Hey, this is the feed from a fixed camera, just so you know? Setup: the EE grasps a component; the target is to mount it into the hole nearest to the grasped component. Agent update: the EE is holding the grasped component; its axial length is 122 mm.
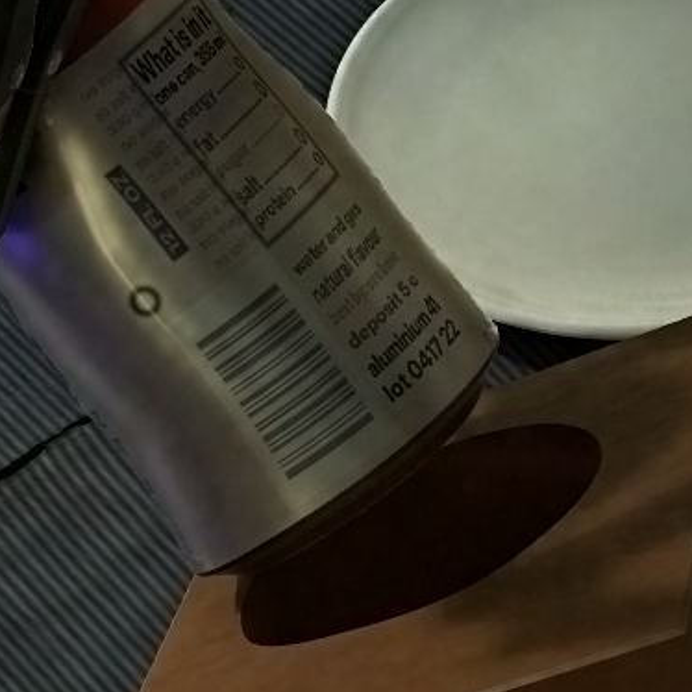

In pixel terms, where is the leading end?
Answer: [360, 478]
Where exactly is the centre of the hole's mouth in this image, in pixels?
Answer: [413, 532]
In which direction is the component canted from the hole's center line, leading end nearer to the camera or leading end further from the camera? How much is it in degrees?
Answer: Nearer, 7 degrees
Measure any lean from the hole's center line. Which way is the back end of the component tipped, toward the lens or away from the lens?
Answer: Away from the lens
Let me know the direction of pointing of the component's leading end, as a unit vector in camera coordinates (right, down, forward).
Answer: [0.63, 0.76, 0.15]
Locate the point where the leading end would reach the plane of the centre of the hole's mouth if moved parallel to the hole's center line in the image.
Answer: [384, 524]
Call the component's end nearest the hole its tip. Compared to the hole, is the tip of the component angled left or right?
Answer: Right.
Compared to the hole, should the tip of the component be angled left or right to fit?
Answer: Left.
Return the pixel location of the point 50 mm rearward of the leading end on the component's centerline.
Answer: [187, 259]
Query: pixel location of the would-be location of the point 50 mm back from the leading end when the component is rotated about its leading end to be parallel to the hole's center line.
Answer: [236, 235]
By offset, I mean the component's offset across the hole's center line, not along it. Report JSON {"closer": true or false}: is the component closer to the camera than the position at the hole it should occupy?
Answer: {"closer": false}
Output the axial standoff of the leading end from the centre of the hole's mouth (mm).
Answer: 10 mm
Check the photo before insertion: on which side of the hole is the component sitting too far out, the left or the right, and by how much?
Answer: The left, 4 mm
